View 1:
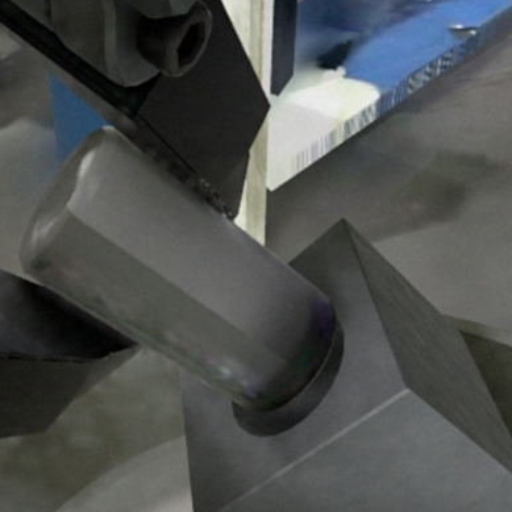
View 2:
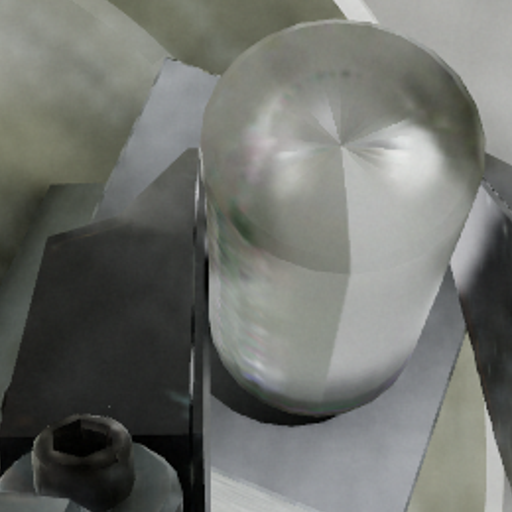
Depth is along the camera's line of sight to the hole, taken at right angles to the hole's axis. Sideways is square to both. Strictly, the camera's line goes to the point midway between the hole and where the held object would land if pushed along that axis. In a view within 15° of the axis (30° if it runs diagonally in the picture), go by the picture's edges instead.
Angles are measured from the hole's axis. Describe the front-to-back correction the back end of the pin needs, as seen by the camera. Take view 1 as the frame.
Leaning toward the camera
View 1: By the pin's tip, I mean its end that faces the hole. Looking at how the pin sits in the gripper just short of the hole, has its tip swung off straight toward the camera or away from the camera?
Its tip has swung 4° toward the camera.
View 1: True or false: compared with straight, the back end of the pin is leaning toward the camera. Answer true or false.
false
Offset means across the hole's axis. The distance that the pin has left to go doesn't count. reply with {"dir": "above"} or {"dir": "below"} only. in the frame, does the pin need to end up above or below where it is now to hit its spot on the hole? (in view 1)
{"dir": "below"}
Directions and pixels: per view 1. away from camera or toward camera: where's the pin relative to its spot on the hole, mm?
toward camera, 1.2 mm
